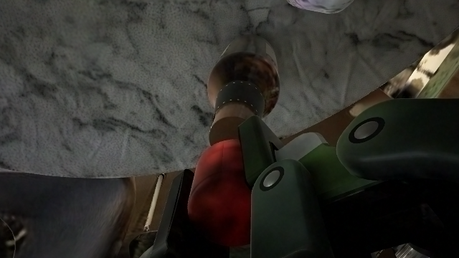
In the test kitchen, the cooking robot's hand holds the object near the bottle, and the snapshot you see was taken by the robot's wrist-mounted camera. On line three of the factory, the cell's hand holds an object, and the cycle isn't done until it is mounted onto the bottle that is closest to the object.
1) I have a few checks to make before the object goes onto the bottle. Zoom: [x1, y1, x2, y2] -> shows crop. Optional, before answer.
[130, 58, 330, 258]
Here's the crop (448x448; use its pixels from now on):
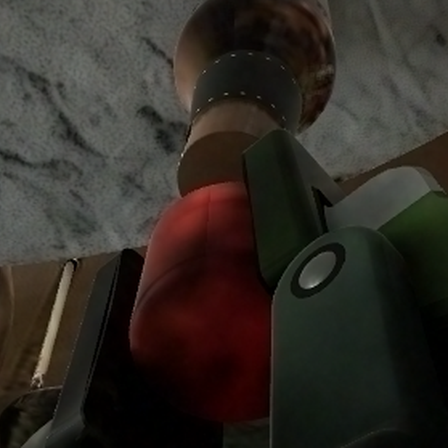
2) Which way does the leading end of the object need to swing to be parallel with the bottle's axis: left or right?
right
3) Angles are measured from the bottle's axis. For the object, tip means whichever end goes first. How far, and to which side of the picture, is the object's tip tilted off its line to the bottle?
7° to the left
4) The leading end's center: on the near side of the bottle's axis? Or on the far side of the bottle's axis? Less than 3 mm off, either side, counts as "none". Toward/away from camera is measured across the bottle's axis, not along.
near side
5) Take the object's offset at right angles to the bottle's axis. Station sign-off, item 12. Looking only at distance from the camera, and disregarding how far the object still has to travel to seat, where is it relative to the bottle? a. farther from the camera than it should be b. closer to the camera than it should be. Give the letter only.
b
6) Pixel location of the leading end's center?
(234, 259)
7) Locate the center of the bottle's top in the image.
(230, 181)
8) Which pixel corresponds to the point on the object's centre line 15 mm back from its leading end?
(237, 323)
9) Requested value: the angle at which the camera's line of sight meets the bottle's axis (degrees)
26
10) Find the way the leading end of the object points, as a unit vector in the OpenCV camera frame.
[-0.01, -0.41, 0.91]
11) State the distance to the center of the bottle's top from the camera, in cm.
13.5 cm
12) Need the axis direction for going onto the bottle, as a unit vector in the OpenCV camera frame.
[0.10, -0.40, 0.91]
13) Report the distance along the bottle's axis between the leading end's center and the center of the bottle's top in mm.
34 mm
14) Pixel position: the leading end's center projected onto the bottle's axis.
(209, 278)
